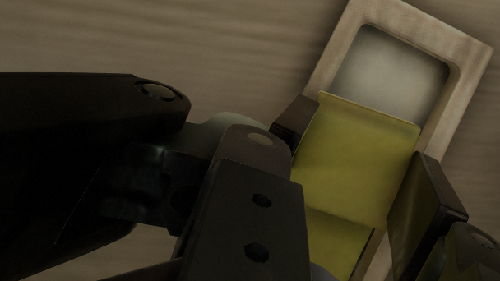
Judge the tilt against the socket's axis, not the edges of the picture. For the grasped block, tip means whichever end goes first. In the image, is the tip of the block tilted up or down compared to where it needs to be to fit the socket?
down
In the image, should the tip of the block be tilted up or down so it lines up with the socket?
up
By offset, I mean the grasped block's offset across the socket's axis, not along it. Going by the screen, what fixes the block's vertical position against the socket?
Bring it higher
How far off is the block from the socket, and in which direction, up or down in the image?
17 mm down
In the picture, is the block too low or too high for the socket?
It's too low in the picture.
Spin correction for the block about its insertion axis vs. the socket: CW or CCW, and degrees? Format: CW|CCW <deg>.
CW 6
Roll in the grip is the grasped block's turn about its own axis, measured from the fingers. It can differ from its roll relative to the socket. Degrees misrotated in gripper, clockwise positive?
-6°
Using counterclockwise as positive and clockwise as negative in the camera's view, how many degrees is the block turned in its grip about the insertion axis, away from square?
+6°
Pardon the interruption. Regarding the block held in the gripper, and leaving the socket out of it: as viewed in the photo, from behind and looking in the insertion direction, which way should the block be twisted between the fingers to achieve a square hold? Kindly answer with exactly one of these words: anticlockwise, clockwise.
clockwise
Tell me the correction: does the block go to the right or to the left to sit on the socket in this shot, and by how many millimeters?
To the right, 14 millimeters
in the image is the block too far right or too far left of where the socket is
too far left
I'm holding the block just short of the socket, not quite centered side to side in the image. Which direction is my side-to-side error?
Leftward.
